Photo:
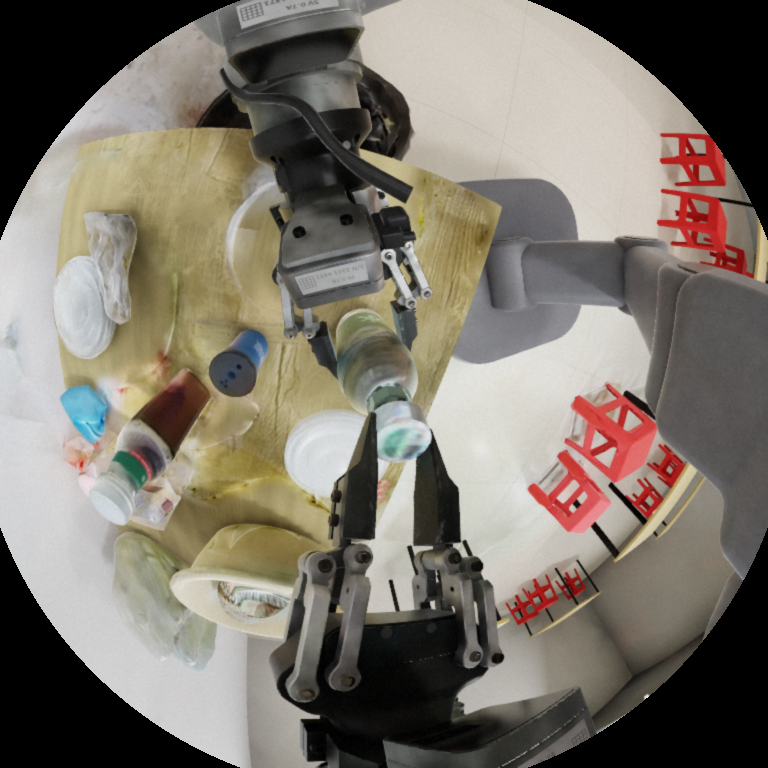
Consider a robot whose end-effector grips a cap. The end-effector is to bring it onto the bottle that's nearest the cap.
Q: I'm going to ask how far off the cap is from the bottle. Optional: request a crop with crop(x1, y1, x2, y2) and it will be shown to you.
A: crop(350, 350, 460, 460)
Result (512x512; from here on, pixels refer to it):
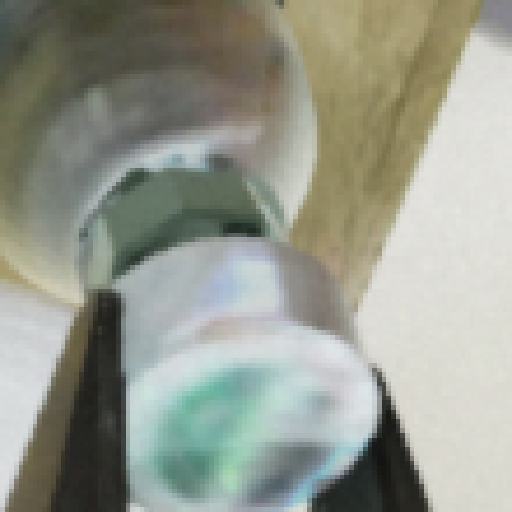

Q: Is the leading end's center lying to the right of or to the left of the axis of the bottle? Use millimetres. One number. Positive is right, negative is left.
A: -0.2

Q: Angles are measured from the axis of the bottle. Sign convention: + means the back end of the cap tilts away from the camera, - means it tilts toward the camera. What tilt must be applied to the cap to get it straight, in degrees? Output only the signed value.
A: -9

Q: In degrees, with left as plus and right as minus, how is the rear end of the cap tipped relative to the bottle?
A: +7°

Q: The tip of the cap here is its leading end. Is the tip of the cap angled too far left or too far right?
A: Too far right

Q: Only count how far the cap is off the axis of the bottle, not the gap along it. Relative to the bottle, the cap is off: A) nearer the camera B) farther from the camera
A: A
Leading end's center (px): [217, 340]
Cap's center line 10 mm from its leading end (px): [231, 406]

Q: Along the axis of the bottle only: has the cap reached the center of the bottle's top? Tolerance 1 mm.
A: No
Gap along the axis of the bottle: 13.1 mm
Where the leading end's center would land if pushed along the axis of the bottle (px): [193, 279]
